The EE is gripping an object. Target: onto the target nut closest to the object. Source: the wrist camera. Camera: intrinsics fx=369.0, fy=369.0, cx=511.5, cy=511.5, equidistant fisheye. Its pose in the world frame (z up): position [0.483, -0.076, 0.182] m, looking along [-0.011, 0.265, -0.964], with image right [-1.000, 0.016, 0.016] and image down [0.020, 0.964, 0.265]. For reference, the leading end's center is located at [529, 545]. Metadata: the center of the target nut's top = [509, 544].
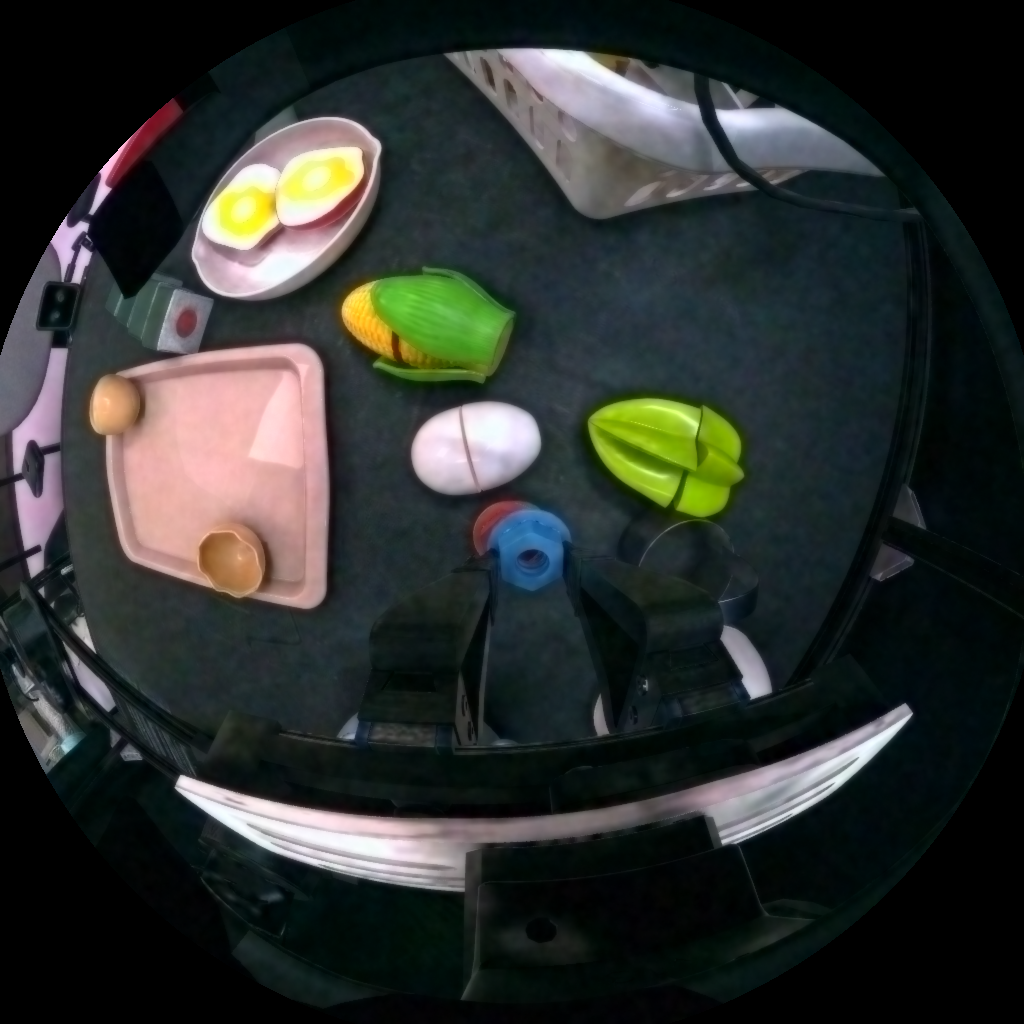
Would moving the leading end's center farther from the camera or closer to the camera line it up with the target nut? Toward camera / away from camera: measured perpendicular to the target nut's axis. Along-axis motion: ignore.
Farther
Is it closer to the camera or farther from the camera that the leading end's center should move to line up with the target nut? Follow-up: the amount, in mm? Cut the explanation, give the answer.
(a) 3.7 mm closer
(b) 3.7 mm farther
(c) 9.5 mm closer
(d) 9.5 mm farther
b
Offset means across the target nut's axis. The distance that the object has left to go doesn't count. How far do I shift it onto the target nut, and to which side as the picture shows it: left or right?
8.2 mm to the left
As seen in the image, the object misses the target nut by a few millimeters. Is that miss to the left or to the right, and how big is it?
To the right, 8.2 mm
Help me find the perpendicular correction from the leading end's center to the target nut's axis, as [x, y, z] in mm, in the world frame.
[7.9, 4.3, 0.0]
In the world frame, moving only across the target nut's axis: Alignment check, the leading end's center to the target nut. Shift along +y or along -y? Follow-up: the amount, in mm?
+y, 4.3 mm
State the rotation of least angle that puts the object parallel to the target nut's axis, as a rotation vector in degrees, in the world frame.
[11, 1, 0]
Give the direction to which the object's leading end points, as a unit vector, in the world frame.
[0.02, -0.19, -0.98]
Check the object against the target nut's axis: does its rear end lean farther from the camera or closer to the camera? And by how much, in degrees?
Farther, 11°
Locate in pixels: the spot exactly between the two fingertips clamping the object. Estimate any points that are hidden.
[529, 554]
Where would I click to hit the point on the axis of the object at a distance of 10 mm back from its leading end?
[531, 559]
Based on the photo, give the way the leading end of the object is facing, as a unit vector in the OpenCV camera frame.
[-0.04, -0.44, 0.89]
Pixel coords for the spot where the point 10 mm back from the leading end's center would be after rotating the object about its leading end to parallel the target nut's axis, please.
[531, 555]
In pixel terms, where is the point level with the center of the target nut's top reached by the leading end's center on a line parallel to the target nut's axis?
[527, 535]
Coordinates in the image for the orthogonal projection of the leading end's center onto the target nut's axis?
[510, 556]
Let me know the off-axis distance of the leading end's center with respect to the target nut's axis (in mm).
9.0 mm
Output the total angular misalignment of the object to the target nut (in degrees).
11°
